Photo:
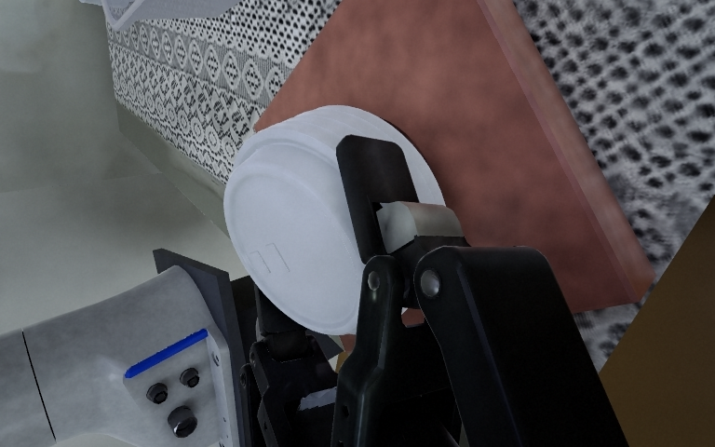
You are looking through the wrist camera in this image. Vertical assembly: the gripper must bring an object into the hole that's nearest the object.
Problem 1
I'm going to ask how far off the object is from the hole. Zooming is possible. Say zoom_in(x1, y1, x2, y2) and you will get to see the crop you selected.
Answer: zoom_in(160, 40, 530, 410)
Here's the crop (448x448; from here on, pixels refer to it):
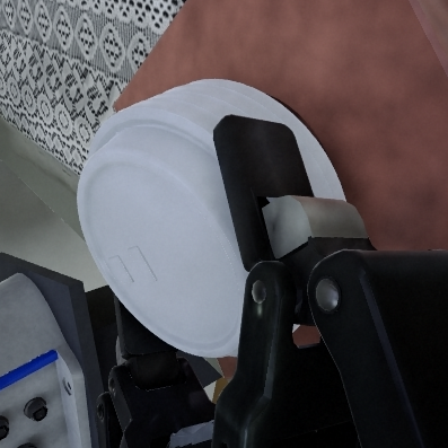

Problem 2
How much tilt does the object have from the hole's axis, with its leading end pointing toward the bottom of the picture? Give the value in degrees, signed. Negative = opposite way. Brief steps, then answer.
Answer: Leading end at [236, 203]
30 mm back along its center line: [176, 247]
If it were straight, that would be at [163, 222]
The difference has a component of 27.7 px toward the bottom of the picture
At about 3.42 px/mm, that's 27.7 / 3.42 = 8.1 mm
Its rear end leans asin(8.1 / 30) = 16° that way, so its leading end points toward the top of the picture
So: -16

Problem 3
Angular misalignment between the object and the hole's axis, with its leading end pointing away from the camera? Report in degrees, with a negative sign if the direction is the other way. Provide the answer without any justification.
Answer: +3

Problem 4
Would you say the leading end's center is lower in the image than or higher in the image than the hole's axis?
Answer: Higher

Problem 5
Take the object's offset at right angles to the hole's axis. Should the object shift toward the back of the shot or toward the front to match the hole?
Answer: Toward the back

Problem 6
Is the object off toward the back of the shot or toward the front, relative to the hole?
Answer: Toward the front
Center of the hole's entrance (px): [247, 207]
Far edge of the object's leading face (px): [167, 224]
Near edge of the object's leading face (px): [339, 171]
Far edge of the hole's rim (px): [184, 224]
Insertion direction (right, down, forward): [0.72, -0.22, 0.66]
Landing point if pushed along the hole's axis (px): [268, 194]
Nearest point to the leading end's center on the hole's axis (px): [215, 216]
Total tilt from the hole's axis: 16°
